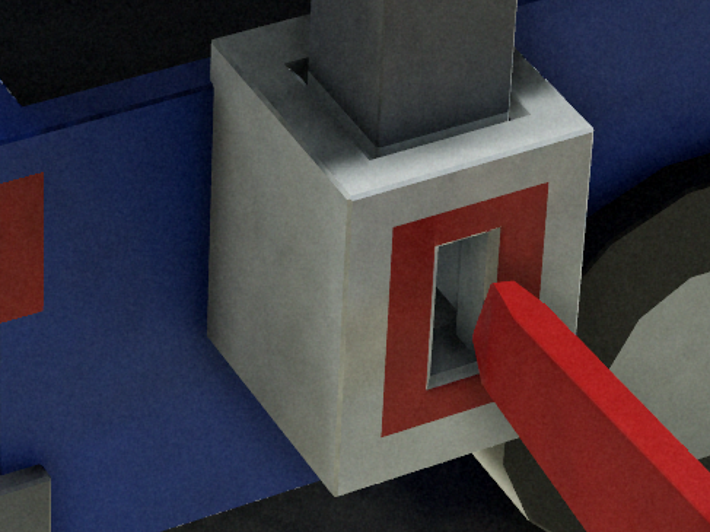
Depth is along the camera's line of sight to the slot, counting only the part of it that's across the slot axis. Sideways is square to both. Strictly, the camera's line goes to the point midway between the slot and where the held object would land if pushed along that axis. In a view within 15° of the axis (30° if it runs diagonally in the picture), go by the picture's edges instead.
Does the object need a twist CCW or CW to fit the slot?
It needs a 12° twist CCW.

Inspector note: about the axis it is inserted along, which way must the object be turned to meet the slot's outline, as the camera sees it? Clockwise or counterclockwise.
counterclockwise

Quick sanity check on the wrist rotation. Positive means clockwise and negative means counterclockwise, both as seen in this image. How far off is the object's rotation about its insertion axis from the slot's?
12°

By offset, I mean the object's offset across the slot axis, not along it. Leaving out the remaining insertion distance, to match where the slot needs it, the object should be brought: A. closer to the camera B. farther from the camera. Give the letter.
B

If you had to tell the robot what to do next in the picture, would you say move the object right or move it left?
I'd say move it left.

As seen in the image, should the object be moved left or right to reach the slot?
Left

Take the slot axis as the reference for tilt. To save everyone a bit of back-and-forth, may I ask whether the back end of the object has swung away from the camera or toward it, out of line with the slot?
Away

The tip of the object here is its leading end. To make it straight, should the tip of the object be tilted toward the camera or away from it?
The tip should be tilted 3° away from the camera.

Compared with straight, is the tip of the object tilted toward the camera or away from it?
The tip is tilted 3° toward the camera.

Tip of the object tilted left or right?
Right

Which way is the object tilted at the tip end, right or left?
Right

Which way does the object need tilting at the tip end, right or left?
Left
